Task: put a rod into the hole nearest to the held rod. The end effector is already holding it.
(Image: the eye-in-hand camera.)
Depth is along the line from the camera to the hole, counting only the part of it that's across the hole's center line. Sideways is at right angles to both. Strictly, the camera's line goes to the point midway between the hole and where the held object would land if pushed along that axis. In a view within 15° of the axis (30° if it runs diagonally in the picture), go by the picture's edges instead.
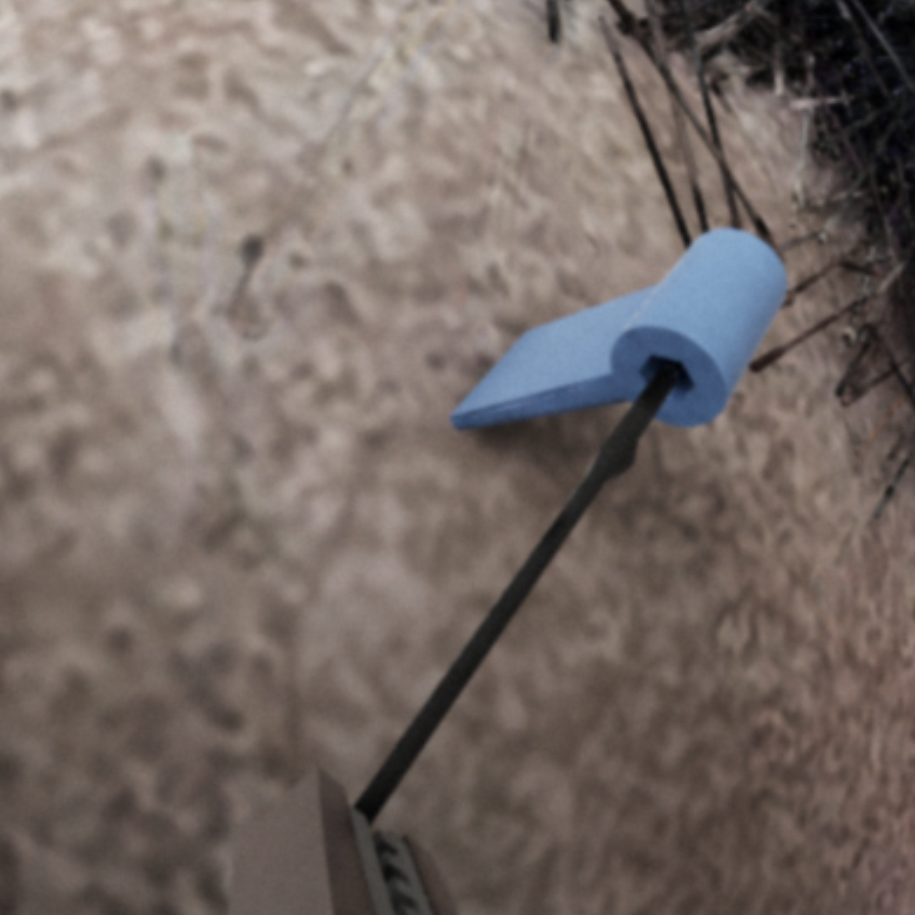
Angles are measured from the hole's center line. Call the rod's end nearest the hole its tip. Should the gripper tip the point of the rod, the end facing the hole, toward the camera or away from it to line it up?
Toward the camera
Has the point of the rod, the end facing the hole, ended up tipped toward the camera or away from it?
Away from it
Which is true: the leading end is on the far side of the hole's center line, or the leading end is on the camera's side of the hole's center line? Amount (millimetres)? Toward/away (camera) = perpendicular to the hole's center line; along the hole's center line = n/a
4.5 mm to the camera's side
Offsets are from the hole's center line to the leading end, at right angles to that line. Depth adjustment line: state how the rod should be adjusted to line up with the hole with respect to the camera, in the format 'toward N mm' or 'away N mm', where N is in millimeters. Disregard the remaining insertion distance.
away 4.5 mm
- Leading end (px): (671, 371)
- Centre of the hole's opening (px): (666, 378)
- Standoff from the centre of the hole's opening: 2.5 mm
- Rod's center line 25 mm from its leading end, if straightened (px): (594, 486)
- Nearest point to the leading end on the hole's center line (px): (660, 388)
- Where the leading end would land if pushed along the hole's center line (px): (677, 362)
